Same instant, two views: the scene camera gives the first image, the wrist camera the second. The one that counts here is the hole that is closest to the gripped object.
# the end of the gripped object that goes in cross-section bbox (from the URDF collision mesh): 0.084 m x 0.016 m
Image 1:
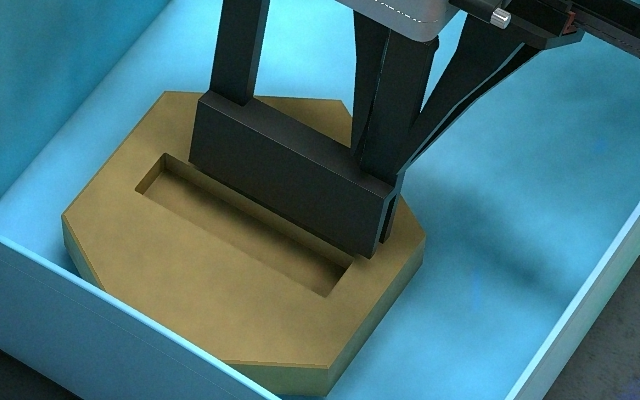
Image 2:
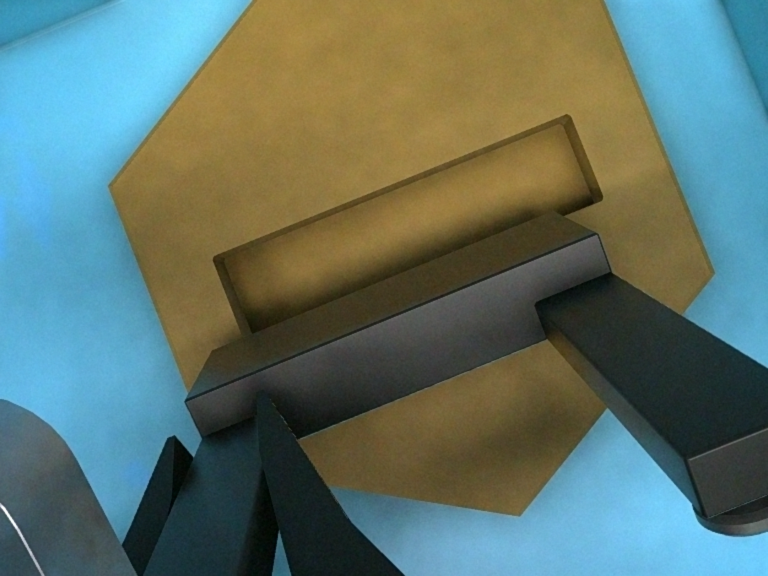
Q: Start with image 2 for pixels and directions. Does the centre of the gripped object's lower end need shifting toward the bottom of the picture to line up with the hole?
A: No

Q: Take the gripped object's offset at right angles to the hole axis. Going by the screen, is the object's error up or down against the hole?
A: The error is down on the screen.

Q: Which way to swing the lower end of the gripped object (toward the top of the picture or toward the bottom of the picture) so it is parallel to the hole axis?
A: Down
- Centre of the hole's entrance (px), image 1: (243, 223)

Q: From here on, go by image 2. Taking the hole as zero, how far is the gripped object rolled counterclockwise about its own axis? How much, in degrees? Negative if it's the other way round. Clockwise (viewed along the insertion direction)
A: 1

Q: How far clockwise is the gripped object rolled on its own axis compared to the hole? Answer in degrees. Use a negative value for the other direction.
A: -1
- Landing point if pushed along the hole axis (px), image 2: (394, 312)
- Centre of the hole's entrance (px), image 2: (405, 228)
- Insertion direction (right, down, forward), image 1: [-0.03, 0.54, 0.84]
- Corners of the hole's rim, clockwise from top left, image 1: (164, 151), (355, 258), (325, 298), (133, 189)
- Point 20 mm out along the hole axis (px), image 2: (403, 221)
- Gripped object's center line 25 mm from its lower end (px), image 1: (296, 154)
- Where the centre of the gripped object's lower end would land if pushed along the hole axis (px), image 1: (287, 204)

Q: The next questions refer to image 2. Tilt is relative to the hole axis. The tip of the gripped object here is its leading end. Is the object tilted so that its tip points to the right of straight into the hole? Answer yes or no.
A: no

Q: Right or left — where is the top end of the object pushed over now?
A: It is pushed over to the right.
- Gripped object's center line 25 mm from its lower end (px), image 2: (401, 342)
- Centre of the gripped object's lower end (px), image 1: (287, 199)
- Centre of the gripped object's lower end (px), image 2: (394, 312)
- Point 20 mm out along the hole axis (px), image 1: (243, 196)
